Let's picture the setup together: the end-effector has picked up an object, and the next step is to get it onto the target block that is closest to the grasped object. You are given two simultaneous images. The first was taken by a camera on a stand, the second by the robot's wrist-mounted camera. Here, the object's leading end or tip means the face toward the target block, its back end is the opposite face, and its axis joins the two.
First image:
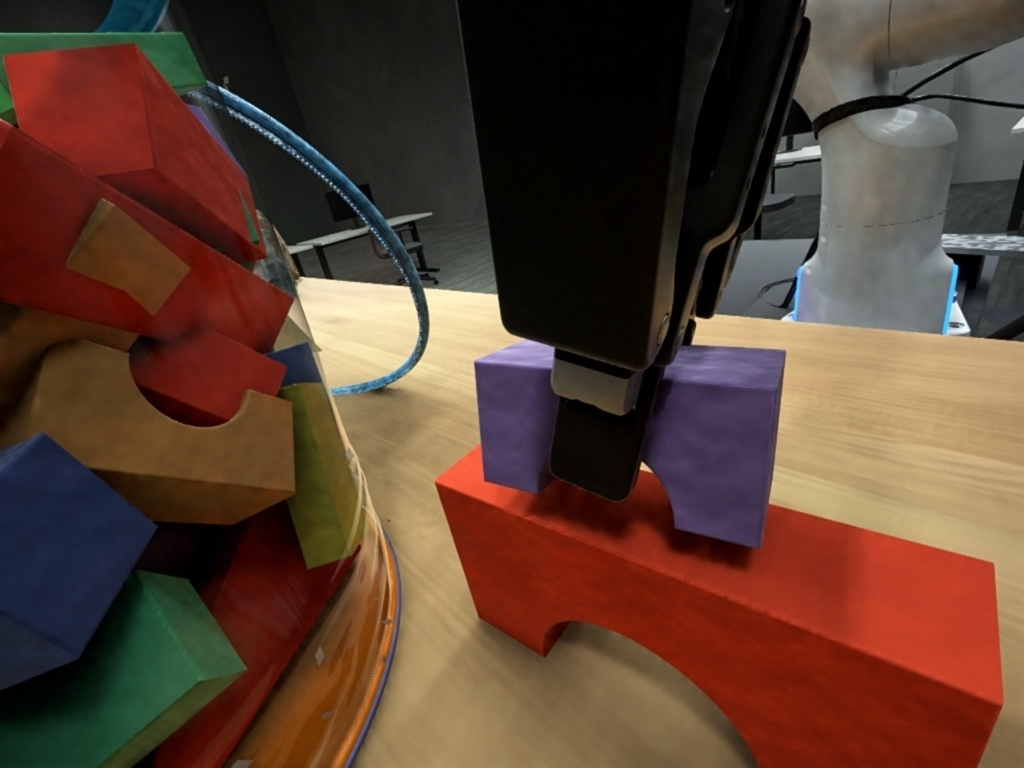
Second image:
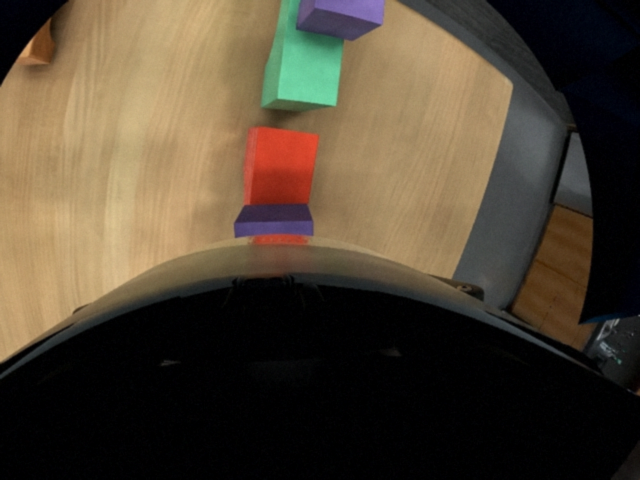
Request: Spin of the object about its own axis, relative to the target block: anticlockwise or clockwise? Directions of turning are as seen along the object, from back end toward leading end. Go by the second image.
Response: anticlockwise

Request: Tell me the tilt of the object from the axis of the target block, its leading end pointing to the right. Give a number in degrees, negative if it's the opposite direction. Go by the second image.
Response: 10

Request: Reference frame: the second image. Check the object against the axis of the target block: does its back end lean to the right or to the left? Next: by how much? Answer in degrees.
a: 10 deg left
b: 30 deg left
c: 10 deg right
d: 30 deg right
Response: a

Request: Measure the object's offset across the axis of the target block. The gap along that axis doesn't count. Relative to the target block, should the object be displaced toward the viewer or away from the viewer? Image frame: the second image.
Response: Toward the viewer

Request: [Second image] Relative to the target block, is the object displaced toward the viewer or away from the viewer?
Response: Away from the viewer

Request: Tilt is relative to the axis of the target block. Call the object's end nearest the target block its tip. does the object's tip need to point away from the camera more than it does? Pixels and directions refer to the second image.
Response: no

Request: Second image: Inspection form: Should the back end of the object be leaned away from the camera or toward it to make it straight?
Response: The back end should be leaned 6° away from the camera.
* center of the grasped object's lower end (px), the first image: (623, 480)
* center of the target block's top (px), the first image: (644, 511)
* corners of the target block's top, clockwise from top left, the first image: (431, 481), (496, 430), (996, 560), (1007, 710)
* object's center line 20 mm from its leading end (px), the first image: (624, 416)
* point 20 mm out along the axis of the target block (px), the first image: (639, 455)
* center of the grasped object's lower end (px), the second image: (277, 263)
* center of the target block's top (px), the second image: (274, 249)
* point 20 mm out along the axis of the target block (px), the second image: (280, 262)
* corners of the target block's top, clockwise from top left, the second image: (258, 125), (320, 134), (288, 340), (239, 342)
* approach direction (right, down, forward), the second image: [-0.31, -0.35, 0.89]
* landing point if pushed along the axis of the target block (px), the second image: (274, 256)
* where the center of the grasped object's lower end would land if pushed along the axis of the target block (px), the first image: (626, 508)
